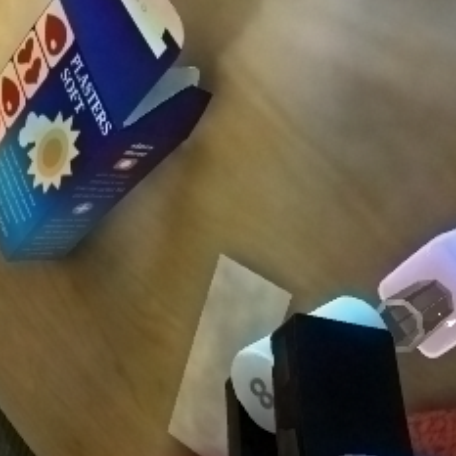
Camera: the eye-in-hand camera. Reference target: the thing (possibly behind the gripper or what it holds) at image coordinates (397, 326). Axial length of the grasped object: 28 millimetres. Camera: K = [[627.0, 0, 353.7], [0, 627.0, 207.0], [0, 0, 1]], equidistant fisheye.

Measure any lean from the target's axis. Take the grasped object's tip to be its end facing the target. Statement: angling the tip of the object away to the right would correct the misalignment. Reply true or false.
false
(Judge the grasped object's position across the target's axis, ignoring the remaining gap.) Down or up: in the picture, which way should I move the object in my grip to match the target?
down
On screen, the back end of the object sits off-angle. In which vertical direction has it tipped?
Down
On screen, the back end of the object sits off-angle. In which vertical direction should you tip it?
Up
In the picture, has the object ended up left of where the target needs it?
Yes
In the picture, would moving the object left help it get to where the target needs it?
No
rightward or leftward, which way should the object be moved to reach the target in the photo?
rightward
